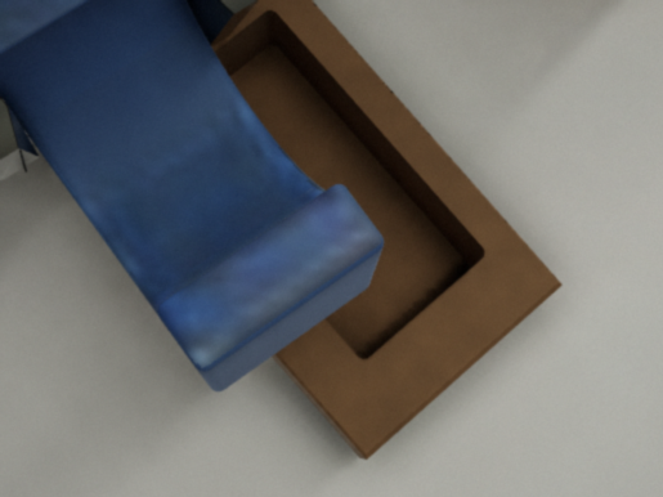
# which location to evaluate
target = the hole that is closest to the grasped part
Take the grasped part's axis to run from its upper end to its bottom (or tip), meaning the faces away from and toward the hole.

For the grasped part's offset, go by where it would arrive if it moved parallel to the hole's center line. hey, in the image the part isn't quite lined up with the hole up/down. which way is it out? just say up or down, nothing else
down

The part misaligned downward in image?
Yes

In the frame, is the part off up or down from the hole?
down

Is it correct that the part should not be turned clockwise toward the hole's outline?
Yes

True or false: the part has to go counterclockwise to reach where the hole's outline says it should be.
True.

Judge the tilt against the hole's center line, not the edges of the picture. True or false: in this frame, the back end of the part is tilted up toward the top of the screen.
True

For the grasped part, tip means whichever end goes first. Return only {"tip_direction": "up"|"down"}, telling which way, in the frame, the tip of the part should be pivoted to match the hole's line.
{"tip_direction": "up"}

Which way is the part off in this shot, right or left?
It's off to the left.
